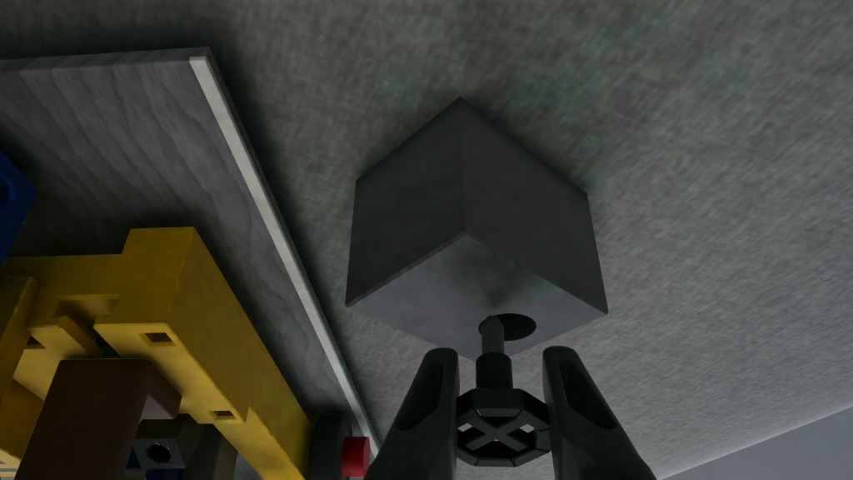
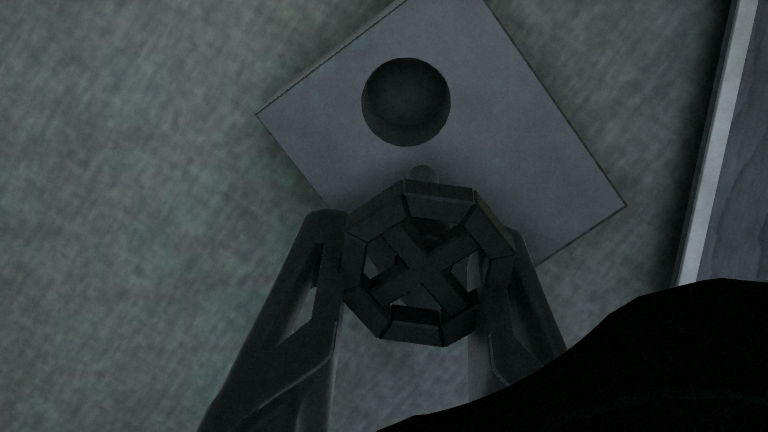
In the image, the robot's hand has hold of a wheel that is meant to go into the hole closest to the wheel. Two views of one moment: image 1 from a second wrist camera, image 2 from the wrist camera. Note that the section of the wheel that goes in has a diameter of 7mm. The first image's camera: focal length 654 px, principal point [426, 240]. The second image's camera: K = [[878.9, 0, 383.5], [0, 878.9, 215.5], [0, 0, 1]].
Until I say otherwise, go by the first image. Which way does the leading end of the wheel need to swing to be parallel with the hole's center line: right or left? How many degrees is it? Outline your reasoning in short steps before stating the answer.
Leading end at [491, 318]
20 mm back along its center line: [495, 401]
If it were straight, that would be at [497, 411]
The difference has a component of 1.7 px left
At about 5.35 px/mm, that's 1.7 / 5.35 = 0.3 mm
Its back end leans asin(0.3 / 20) = 1° that way, so its leading end points right
Answer: left, 1 deg

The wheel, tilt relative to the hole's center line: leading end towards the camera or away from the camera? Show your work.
If it were straight, the wheel would be seen about 61° from end-on
It's seen about 50° from end-on
Its back end leans 61 - 50 = 11° towards the camera, so its leading end points away from the camera
Answer: away

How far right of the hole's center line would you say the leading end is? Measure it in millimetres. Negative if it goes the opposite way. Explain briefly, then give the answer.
Leading end at [491, 318], hole at [507, 327]
Gap along the axis ≈ 2.7 mm
Pushed straight in, it lands at [491, 307]
Its miss has a component of 14.5 px left
Scale that way ≈ 4.66 px/mm
Offset = 14.5 / 4.66 = 3.1 mm
Answer: -3.1

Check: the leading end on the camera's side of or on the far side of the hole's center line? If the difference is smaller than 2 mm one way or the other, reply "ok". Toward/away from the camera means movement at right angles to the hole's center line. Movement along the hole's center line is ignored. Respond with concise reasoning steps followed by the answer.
Leading end at [491, 318], hole at [507, 327]
Gap along the axis ≈ 2.7 mm
Pushed straight in, it lands at [491, 307]
Its miss has a component of 21.2 px towards the camera
Scale that way ≈ 2.27 px/mm
Offset = 21.2 / 2.27 = 9.3 mm
Answer: camera's side
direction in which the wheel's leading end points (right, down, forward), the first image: [0.04, -0.68, 0.73]
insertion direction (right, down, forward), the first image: [0.00, -0.81, 0.59]
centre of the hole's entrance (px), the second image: [405, 102]
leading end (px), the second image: [422, 172]
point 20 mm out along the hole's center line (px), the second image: [404, 129]
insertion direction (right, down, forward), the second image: [0.03, -0.28, 0.96]
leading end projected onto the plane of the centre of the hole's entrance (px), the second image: [422, 168]
